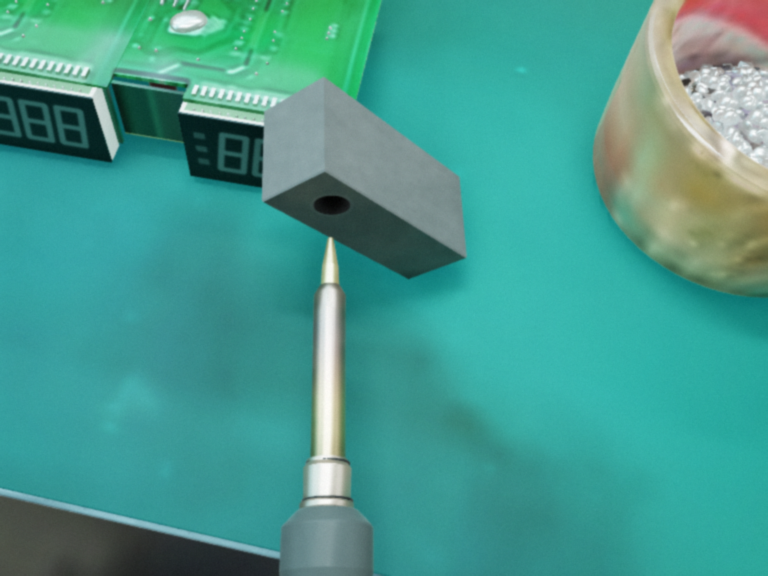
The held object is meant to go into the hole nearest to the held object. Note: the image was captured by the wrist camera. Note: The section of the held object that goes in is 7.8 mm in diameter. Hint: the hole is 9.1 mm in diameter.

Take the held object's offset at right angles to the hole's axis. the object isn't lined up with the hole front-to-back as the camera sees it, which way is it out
back, away from the camera
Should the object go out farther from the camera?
No
